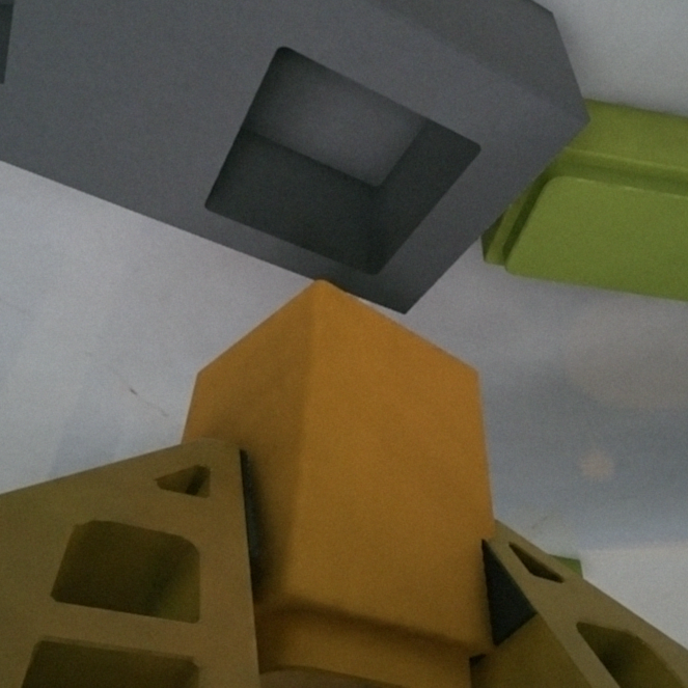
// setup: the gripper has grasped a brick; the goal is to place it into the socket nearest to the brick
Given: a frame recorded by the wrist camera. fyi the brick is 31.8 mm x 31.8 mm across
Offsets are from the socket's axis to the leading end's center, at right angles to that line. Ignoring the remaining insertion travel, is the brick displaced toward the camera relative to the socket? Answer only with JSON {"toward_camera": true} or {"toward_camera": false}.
{"toward_camera": false}

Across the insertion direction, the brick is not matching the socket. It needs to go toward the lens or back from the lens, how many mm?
Toward the lens, 18 mm.

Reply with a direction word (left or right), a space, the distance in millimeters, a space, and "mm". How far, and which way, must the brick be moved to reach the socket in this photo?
left 3 mm

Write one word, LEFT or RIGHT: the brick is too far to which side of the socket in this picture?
RIGHT

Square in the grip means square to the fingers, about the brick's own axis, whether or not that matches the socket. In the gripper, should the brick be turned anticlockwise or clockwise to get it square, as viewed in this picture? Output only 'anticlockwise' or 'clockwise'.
anticlockwise

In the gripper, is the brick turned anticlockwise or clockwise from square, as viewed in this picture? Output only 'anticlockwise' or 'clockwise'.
clockwise

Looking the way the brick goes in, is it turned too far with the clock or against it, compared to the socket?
With it

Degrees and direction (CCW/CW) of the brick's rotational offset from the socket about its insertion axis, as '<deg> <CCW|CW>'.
13 CW
